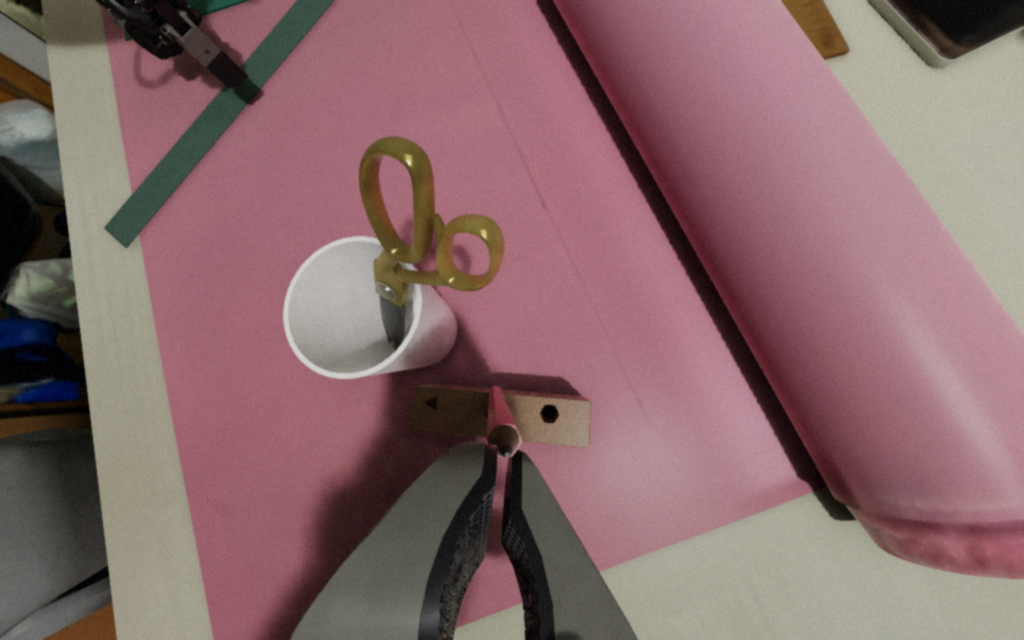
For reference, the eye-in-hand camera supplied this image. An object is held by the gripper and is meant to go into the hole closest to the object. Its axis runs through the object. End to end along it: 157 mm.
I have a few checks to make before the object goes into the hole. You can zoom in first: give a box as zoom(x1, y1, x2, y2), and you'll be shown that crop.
zoom(430, 340, 530, 440)
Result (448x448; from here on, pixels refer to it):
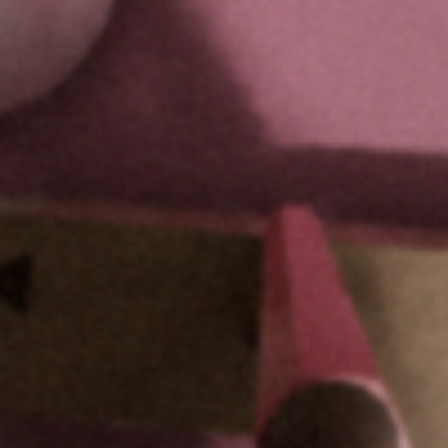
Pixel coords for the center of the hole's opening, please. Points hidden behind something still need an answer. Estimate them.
(267, 306)
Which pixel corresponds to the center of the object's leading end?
(293, 231)
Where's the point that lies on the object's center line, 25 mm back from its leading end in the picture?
(296, 246)
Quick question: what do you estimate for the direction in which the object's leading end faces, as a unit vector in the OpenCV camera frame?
[-0.07, 0.14, 0.99]
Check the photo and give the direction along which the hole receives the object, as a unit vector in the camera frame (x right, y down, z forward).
[0.10, 0.17, 0.98]
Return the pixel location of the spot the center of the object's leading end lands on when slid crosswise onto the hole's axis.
(264, 308)
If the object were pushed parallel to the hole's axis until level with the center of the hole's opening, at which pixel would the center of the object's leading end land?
(296, 230)
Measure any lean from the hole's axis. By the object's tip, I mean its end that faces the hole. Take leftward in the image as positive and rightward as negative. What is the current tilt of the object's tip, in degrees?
10°
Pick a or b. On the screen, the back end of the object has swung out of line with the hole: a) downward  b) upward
a
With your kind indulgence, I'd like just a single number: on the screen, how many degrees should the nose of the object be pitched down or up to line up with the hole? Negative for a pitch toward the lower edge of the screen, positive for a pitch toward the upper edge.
-2°
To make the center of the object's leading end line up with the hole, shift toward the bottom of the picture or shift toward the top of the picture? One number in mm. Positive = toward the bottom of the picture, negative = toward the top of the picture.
12
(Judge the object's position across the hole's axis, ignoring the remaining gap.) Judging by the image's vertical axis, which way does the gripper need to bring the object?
Down
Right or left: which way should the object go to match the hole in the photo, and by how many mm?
Left, 4 mm
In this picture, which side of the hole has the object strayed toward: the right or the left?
It has strayed toward the right.
